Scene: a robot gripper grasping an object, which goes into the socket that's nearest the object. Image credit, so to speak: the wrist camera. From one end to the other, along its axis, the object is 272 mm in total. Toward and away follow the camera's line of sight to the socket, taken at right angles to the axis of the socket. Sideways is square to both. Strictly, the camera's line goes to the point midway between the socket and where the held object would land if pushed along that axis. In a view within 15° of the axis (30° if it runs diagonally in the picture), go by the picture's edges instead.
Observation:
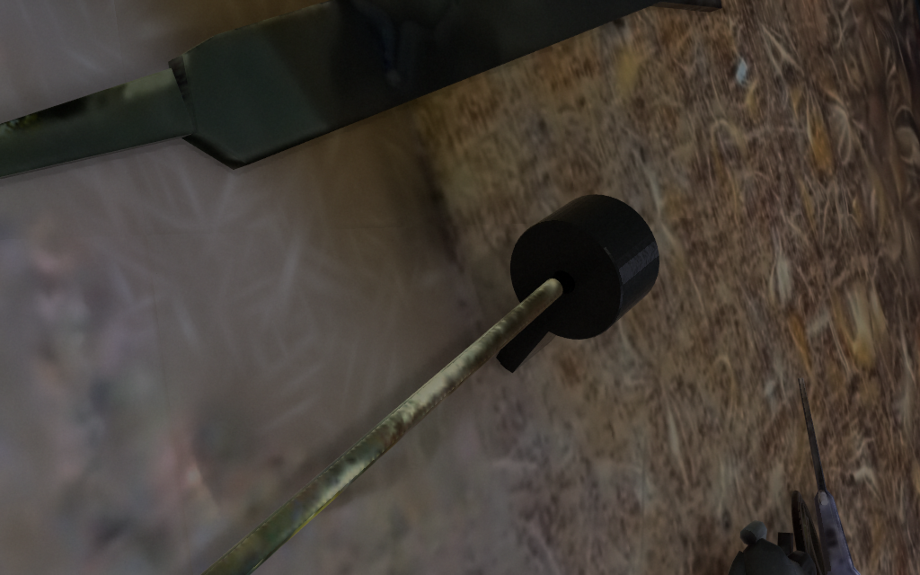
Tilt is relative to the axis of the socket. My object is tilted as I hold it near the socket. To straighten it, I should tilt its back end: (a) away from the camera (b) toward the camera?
b
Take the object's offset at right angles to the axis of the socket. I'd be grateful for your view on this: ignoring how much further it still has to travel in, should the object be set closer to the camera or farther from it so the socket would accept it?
closer
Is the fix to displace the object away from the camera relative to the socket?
No
